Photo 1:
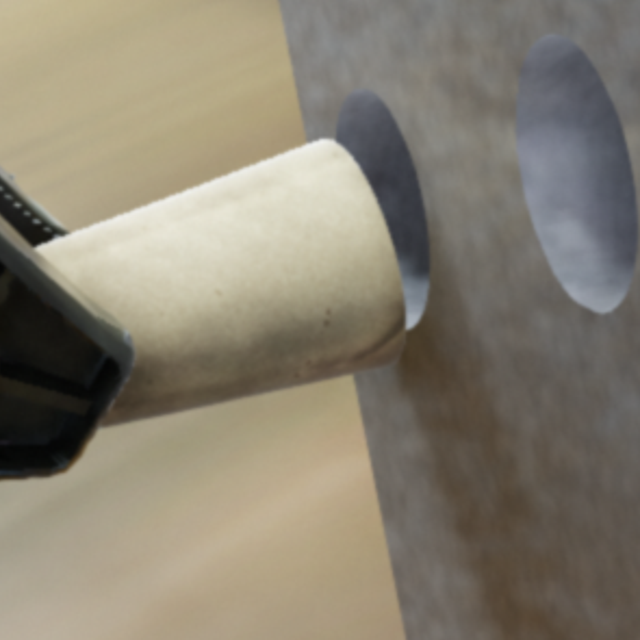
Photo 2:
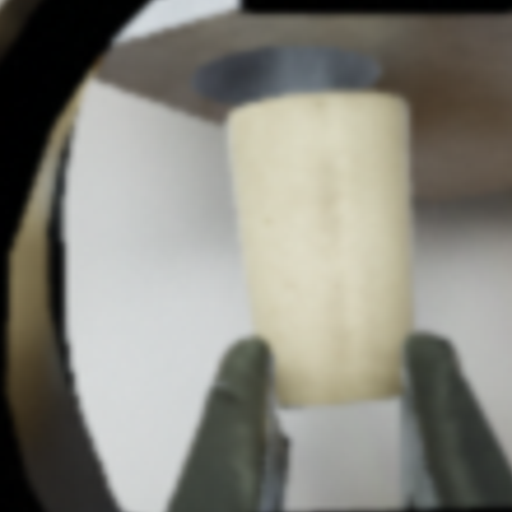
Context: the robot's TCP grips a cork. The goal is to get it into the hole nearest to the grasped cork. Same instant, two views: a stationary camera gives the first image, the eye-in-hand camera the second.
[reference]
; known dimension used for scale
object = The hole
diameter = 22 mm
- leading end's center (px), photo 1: [358, 251]
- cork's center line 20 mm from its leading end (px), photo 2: [331, 295]
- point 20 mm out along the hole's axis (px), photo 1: [171, 250]
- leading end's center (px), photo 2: [316, 111]
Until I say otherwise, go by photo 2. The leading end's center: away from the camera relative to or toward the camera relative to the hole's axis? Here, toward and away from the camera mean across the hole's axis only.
away
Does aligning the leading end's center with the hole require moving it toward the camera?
yes
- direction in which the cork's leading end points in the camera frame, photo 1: [0.94, -0.27, 0.20]
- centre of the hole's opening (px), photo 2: [285, 78]
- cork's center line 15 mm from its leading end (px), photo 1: [202, 297]
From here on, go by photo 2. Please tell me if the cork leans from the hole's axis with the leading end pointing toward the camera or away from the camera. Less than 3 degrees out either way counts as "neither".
toward
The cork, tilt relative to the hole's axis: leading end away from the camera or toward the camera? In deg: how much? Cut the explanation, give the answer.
toward, 5 degrees
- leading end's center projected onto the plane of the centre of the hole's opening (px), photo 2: [314, 81]
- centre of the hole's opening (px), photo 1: [380, 209]
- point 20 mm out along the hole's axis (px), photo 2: [294, 258]
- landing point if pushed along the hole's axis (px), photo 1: [395, 244]
